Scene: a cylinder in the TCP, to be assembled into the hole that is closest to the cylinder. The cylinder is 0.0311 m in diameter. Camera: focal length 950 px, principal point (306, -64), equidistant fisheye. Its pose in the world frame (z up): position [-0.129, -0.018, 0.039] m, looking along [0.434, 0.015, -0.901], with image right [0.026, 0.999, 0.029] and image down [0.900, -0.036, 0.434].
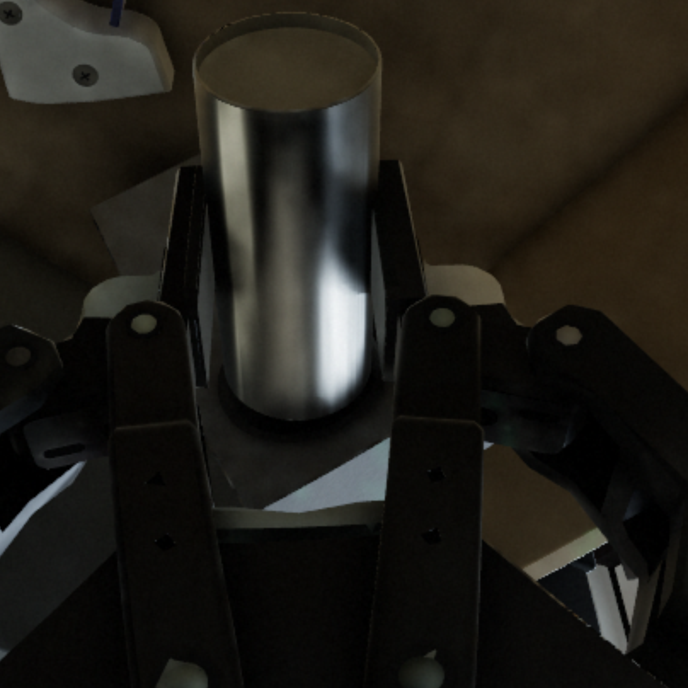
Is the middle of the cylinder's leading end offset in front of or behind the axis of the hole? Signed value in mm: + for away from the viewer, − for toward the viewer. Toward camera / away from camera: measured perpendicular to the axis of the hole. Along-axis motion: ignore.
-2

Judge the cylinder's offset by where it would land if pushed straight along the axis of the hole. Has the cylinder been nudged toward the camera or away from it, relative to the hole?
Toward it

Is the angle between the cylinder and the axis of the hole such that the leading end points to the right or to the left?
left

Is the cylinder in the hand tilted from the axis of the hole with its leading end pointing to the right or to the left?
left

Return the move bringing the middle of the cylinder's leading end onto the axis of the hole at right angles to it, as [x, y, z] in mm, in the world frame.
[0.1, -0.3, -2.1]

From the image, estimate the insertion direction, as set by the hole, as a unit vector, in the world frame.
[0.97, 0.23, 0.00]

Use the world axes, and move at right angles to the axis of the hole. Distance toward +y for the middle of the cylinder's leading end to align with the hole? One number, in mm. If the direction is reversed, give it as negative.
0

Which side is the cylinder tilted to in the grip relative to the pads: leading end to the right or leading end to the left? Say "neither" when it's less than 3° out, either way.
neither

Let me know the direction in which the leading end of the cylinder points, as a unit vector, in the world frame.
[1.00, -0.01, 0.02]

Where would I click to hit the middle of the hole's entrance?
(302, 370)

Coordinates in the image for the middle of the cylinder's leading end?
(297, 363)

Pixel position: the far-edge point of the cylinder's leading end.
(276, 314)

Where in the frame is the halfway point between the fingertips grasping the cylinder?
(292, 201)

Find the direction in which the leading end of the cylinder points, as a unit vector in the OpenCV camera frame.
[0.02, 0.91, 0.42]

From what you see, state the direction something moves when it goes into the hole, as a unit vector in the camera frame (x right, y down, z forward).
[0.26, 0.87, 0.43]

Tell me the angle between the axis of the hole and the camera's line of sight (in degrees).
40

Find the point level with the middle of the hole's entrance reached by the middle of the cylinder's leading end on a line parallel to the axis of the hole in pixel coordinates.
(303, 377)

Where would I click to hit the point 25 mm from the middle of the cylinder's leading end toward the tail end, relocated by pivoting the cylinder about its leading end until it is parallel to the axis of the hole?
(264, 288)
